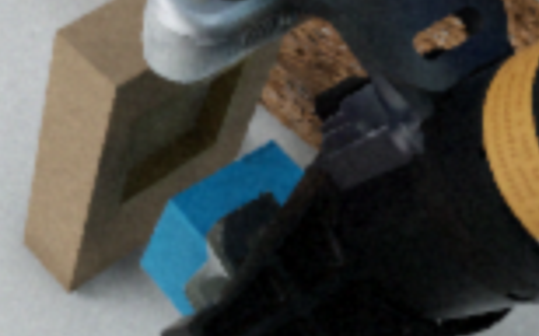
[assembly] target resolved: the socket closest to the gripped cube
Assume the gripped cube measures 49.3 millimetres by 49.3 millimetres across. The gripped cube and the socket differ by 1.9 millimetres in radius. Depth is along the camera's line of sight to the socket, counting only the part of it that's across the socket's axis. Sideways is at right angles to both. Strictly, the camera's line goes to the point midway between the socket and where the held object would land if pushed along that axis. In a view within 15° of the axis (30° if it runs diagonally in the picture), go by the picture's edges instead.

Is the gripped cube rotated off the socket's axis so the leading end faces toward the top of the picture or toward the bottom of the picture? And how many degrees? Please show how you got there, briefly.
Leading end at (203, 202)
10 mm back along its center line: (222, 223)
If it were straight, that would be at (223, 221)
The difference has a component of 2.4 px toward the bottom of the picture
At about 2.74 px/mm, that's 2.4 / 2.74 = 0.9 mm
Its rear end leans asin(0.9 / 10) = 5° that way, so its leading end points toward the top of the picture
=> up, 5°
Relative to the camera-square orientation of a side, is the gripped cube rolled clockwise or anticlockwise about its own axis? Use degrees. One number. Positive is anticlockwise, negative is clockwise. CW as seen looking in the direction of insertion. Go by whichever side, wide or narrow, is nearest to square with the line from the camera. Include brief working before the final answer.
Across its leading end, its midline runs from (152, 232) to (252, 173)
Square to the camera, that would run from (152, 244) to (255, 160)
So it's rolled about 31° clockwise
=> -31
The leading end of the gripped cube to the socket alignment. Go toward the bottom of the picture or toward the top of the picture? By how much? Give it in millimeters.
up, 12.6 mm
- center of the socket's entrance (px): (180, 134)
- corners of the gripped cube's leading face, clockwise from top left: (168, 198), (273, 138), (234, 206), (138, 263)
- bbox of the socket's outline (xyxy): [118, 58, 246, 207]
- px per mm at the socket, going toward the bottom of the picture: 2.6
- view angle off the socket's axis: 70°
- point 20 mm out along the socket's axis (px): (219, 170)
